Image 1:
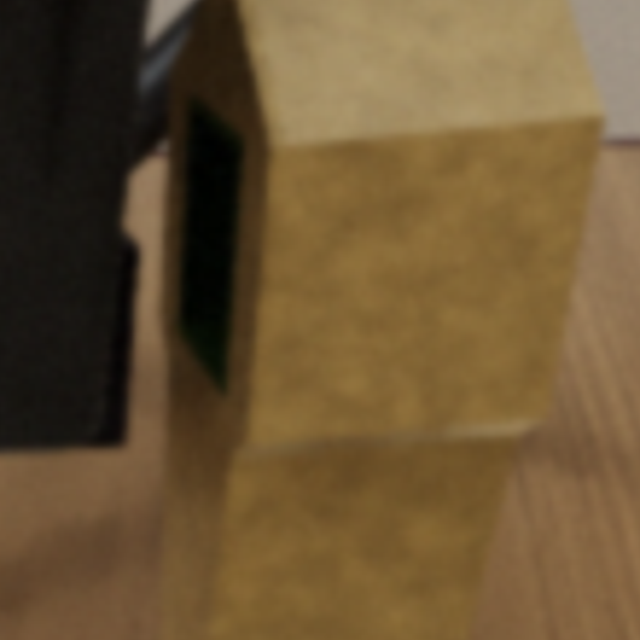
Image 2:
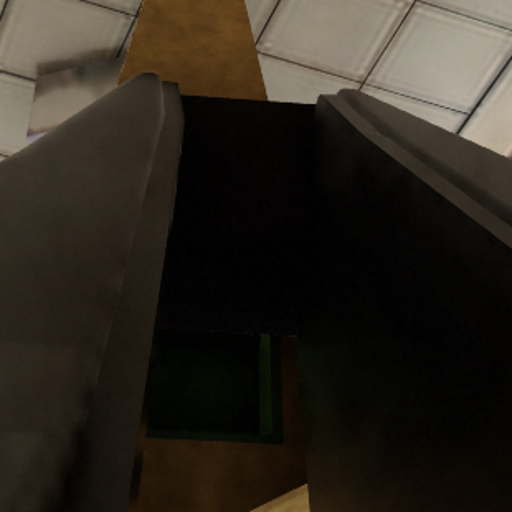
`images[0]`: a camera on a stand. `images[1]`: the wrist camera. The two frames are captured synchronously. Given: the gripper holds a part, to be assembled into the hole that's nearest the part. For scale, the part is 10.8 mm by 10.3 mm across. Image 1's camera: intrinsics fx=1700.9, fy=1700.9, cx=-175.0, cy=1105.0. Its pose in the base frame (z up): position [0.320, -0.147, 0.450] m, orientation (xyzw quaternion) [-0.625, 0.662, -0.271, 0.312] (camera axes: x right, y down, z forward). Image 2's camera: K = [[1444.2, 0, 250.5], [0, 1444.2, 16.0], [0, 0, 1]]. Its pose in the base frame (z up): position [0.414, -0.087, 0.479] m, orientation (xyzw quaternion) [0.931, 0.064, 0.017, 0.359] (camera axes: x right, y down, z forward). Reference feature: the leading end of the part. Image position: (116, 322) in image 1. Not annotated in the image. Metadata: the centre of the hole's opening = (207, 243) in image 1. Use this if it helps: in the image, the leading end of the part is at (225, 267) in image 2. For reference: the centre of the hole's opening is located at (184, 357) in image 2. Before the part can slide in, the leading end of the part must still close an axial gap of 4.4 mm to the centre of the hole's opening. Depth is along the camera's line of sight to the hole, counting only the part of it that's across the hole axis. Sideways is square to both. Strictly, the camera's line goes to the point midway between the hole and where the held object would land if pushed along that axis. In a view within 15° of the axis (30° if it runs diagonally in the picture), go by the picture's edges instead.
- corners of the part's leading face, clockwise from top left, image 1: (106, 200), (141, 247), (127, 447), (95, 387)
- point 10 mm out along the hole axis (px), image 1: (23, 260)
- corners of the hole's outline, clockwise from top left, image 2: (104, 285), (269, 295), (272, 434), (92, 425)
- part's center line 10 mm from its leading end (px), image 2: (241, 172)
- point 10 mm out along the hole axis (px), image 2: (197, 264)
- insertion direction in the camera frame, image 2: [-0.11, 0.74, 0.67]
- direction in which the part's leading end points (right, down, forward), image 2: [-0.11, 0.71, 0.69]
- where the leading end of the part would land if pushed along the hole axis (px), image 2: (219, 306)
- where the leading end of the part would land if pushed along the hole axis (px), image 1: (193, 315)
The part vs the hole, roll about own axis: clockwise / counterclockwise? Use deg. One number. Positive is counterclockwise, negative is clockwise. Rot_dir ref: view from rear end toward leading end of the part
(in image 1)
0
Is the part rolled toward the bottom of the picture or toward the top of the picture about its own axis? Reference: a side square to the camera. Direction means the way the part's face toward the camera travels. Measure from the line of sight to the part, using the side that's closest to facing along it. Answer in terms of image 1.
down
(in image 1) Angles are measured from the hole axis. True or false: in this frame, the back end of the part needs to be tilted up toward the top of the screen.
False
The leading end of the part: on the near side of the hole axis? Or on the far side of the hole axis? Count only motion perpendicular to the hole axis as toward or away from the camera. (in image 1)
far side
